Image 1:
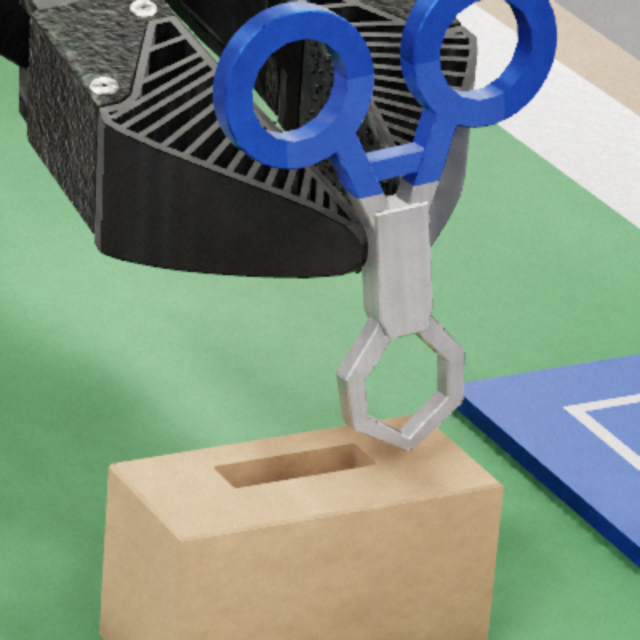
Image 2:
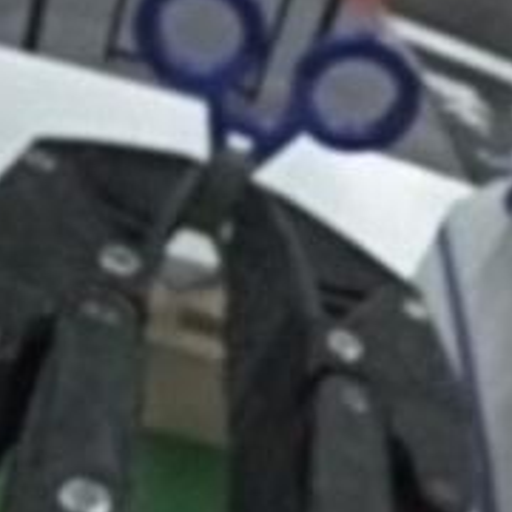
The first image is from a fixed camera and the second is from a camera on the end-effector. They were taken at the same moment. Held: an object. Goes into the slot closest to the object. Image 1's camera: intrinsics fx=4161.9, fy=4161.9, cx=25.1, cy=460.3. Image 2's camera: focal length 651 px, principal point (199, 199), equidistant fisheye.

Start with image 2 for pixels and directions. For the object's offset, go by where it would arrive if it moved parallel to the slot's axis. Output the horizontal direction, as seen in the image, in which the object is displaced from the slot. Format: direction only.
left

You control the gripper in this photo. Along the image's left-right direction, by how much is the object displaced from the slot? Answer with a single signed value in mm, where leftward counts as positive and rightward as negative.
+18 mm

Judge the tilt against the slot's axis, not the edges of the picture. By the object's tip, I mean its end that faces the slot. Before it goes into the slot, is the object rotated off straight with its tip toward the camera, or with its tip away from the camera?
It's rotated with its tip away from the camera.

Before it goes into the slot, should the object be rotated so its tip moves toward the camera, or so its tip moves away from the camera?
It should be rotated so its tip moves toward the camera.

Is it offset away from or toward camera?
Away

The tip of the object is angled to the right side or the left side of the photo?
It is angled to the left side.

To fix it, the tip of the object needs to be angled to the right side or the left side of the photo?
It needs to be angled to the right side.
